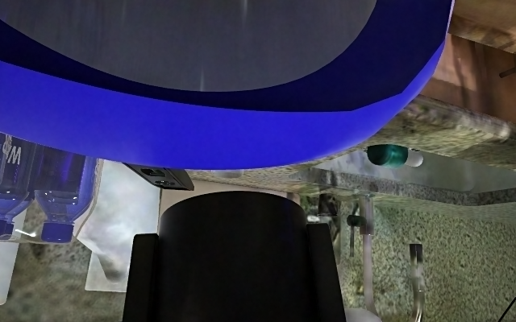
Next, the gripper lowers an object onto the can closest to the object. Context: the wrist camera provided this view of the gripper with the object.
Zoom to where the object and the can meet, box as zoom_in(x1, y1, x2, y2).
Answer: zoom_in(120, 72, 370, 322)
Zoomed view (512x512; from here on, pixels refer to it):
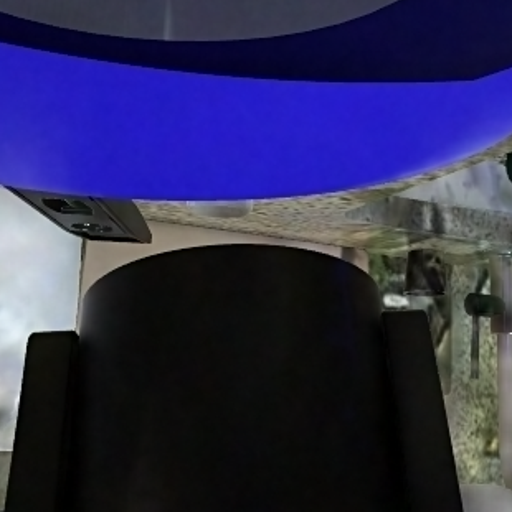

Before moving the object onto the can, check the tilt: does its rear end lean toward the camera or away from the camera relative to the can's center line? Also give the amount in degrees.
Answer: 16° toward

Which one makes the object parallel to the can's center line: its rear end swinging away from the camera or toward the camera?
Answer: Away

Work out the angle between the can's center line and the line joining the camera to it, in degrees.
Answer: 77

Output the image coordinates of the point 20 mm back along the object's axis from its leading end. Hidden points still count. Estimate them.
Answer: (236, 425)

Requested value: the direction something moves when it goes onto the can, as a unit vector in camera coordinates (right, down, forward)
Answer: [0.05, -0.96, 0.26]

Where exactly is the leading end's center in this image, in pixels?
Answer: (233, 308)

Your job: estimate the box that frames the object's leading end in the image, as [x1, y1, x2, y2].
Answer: [81, 242, 380, 356]

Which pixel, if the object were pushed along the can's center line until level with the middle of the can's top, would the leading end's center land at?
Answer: (239, 213)

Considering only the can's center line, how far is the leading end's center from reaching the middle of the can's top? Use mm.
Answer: 17 mm

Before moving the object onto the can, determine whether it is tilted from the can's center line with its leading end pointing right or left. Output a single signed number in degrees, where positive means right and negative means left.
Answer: -5

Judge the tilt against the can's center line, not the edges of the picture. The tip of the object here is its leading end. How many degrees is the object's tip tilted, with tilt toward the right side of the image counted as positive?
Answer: -5°

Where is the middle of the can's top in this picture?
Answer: (219, 212)

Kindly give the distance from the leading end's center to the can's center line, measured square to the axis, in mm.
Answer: 4

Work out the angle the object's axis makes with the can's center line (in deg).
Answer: 17
